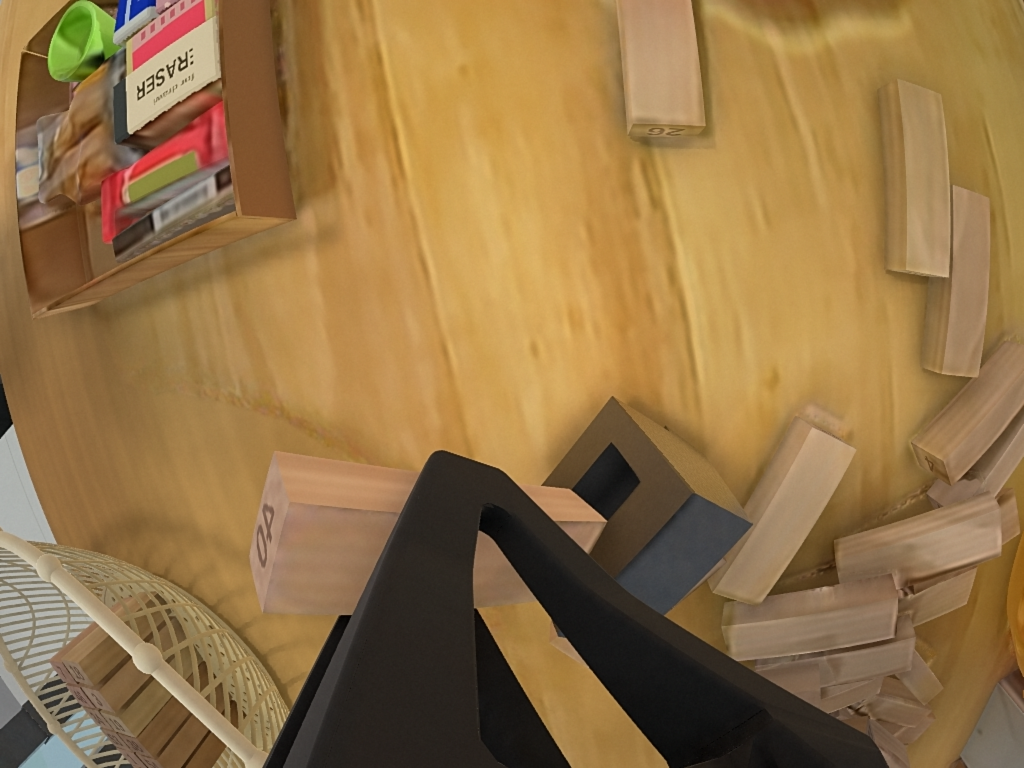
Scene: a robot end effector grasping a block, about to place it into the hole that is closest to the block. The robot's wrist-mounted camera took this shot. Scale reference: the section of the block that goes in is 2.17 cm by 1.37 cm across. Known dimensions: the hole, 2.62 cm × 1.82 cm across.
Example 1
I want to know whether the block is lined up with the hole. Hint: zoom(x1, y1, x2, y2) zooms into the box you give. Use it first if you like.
zoom(170, 138, 800, 768)
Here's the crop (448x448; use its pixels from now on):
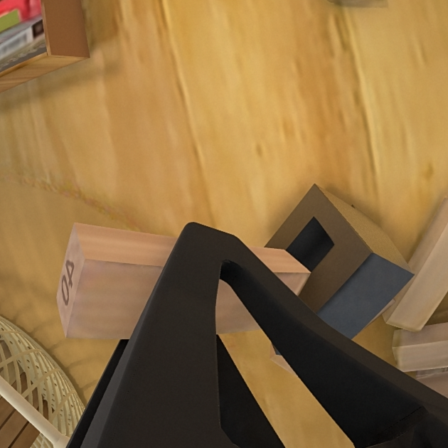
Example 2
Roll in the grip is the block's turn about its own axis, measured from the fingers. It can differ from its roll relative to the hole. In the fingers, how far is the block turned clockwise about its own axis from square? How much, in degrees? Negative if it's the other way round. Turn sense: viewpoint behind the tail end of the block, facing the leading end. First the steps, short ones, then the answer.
Across its leading end, its midline runs from (267, 313) to (297, 260)
Square in the fingers, that would run from (264, 308) to (302, 265)
So it's rolled about 13° anticlockwise
=> -13
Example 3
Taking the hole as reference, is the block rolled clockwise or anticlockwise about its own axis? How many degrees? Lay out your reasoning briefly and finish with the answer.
Across its leading end, its midline runs from (267, 313) to (297, 260)
Matched to the hole, that would run from (265, 310) to (301, 264)
So it's rolled about 10° anticlockwise
=> Anticlockwise, 10°
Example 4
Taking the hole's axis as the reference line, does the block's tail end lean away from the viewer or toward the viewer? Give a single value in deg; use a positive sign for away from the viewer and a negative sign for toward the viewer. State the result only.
-13
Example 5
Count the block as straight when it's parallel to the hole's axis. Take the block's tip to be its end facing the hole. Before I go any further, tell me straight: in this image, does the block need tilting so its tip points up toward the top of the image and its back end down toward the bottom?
No
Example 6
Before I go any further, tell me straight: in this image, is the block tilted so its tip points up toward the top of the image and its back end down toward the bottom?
Yes
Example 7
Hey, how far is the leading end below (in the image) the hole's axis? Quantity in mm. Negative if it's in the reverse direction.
12.3
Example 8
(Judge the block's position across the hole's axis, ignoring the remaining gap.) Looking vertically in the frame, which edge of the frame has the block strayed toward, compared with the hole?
The bottom edge
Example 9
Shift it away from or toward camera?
Away
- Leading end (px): (282, 288)
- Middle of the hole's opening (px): (301, 256)
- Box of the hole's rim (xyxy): [271, 215, 335, 299]
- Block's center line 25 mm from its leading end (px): (220, 289)
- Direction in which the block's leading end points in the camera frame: [0.74, 0.21, 0.64]
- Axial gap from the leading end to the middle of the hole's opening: 9.8 mm
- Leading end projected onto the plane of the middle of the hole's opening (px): (303, 295)
